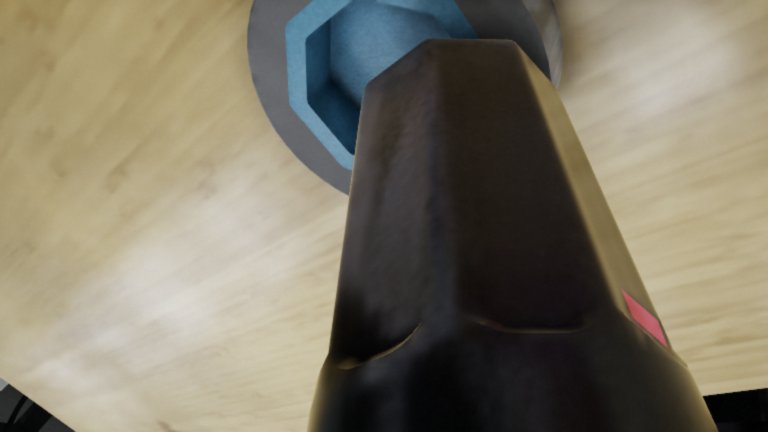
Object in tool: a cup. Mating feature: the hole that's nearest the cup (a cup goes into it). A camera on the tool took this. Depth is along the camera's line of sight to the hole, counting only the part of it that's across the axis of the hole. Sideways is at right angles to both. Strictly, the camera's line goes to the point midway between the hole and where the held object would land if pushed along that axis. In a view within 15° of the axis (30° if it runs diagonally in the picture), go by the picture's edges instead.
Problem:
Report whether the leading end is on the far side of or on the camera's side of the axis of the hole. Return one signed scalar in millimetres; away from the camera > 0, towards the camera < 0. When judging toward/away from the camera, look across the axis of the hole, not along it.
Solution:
-13
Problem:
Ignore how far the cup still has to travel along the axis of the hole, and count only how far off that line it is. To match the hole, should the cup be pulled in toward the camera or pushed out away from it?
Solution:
Pushed out
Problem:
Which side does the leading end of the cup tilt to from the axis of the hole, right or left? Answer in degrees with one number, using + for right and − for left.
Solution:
-24
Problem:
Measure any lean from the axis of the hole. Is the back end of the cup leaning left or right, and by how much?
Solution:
Right, 24°
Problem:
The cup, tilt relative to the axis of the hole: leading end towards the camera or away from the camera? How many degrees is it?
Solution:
2 degrees towards
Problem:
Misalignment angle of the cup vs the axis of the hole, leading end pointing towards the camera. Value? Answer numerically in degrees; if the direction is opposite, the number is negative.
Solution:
2
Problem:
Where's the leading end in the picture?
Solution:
x=455, y=114
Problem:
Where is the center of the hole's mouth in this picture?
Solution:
x=387, y=93
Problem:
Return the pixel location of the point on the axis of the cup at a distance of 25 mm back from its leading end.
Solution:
x=465, y=185
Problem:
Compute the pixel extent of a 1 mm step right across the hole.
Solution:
3.4
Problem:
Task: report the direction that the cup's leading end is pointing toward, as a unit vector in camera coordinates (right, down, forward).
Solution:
[-0.02, -0.80, 0.60]
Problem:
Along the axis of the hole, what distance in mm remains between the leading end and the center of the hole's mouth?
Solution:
11 mm
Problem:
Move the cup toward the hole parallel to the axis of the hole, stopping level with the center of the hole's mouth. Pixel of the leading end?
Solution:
x=464, y=95
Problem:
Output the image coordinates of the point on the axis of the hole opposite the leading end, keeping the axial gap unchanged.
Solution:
x=374, y=110
